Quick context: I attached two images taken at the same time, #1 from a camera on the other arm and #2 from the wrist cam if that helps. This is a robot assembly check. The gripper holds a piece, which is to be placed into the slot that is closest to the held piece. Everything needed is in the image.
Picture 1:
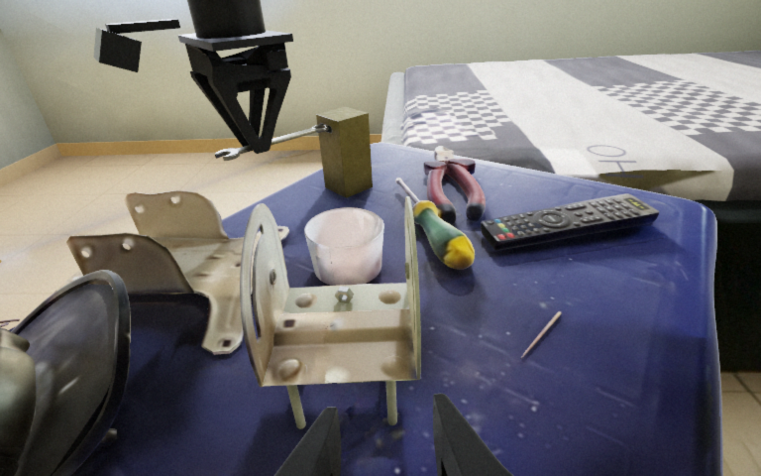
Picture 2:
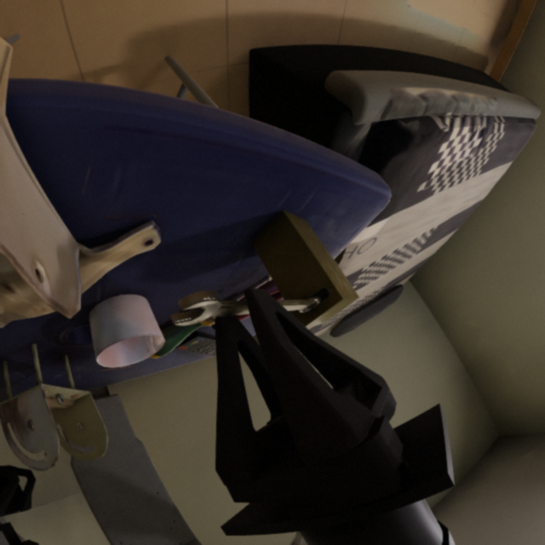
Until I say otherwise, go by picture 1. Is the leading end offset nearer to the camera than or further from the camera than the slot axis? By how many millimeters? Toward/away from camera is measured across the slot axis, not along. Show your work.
Picture 1: leading end at (327,126), slot at (325,128)
Picture 2: leading end at (314,304), slot at (316,298)
Let g be the gap along the axis, d the offset away from picture 1's camera, and s the offset downward in picture 1
s ≈ -1.4 mm
In picture 1 it looks -1.7 mm out along the axis: 0.85 g + 0.52 d = -1.7
In picture 2 it looks 1.7 mm out along the axis: 0.43 g - 0.57 d + 0.7 s = 1.7
Solving: g = 0.6 mm, d = -4.2 mm
=> 4.2 mm nearer

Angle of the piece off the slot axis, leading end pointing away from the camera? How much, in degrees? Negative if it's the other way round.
-1
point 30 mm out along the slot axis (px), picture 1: (302,134)
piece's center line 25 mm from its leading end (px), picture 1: (307,131)
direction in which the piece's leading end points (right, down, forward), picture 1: [0.76, -0.37, 0.53]
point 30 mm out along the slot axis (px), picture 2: (297,299)
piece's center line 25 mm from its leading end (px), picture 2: (299,305)
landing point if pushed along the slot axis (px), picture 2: (315,304)
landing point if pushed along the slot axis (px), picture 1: (327,126)

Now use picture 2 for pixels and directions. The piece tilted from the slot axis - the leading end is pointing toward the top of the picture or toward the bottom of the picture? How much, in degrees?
1 deg down

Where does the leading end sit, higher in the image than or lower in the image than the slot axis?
lower
